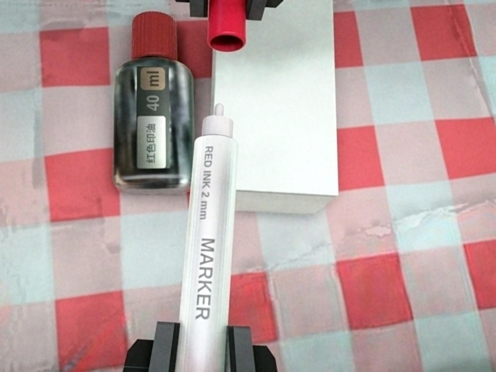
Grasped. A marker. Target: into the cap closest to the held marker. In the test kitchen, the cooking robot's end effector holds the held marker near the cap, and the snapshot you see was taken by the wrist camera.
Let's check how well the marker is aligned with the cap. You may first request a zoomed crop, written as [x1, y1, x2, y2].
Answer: [80, 0, 370, 290]
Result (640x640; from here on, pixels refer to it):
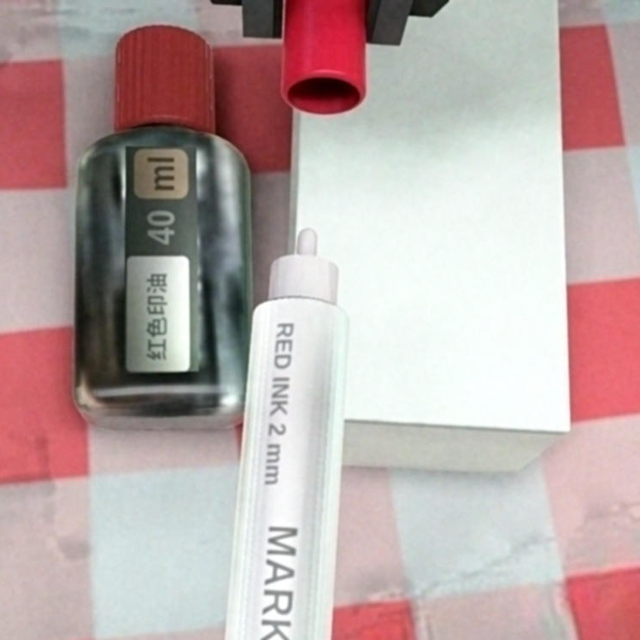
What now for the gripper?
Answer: Swing the marker's rear end 3 degrees to the right and 4 degrees away from the viewer, pivoting on its leading end. Shift the marker 2.2 mm to the right and 2.9 mm away from the viewer. Then slide it straight in.
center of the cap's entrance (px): (324, 96)
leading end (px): (308, 228)
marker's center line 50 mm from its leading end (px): (284, 545)
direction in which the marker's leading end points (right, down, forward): [0.05, -0.95, 0.30]
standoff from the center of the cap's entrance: 24.5 mm
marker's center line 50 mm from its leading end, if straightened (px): (303, 549)
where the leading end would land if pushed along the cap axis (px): (310, 86)
